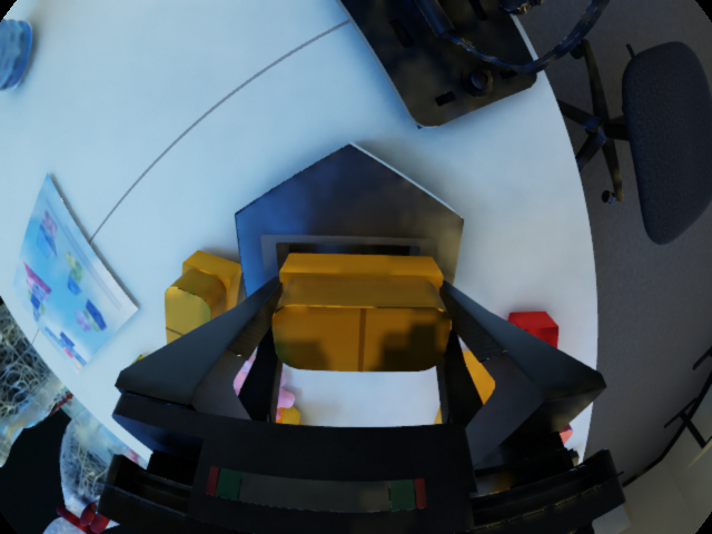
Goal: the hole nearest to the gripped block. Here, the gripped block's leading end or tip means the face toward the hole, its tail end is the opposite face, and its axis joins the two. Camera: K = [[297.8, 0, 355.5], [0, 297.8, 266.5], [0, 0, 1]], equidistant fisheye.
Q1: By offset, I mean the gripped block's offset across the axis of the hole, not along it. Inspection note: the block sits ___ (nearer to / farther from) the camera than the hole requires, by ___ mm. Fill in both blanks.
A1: Farther from, 3 mm
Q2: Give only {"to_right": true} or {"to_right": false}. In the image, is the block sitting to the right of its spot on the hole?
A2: {"to_right": true}
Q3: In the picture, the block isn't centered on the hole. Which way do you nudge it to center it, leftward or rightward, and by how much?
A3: Leftward, 6 mm
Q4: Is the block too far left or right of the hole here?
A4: right
